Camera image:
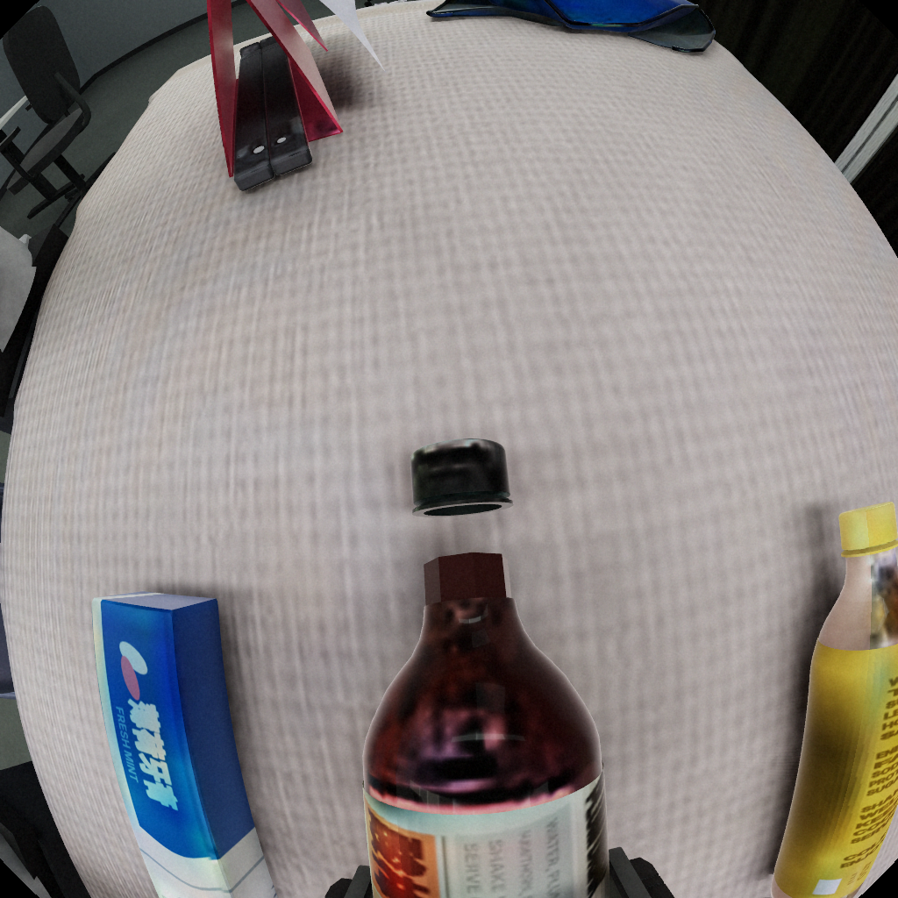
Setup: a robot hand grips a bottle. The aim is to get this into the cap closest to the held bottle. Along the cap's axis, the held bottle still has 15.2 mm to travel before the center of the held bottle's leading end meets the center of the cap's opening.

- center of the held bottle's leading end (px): (466, 562)
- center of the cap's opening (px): (463, 510)
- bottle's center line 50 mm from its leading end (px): (480, 738)
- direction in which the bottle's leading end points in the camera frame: [-0.07, -0.87, 0.48]
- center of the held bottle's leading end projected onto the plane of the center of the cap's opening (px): (461, 509)
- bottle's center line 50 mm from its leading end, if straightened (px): (480, 726)
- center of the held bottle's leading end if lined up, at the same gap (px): (467, 562)
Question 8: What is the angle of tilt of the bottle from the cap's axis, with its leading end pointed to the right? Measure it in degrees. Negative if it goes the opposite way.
0
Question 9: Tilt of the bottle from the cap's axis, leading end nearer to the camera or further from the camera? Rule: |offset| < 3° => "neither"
further
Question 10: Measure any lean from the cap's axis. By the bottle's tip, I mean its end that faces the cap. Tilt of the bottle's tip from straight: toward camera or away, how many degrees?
Away, 14°
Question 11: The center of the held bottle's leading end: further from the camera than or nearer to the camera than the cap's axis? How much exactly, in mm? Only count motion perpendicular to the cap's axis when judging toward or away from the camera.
Unclear from this view: somewhere between 5.0 mm nearer and 6.0 mm further. I'd look again from closer, or from another side.
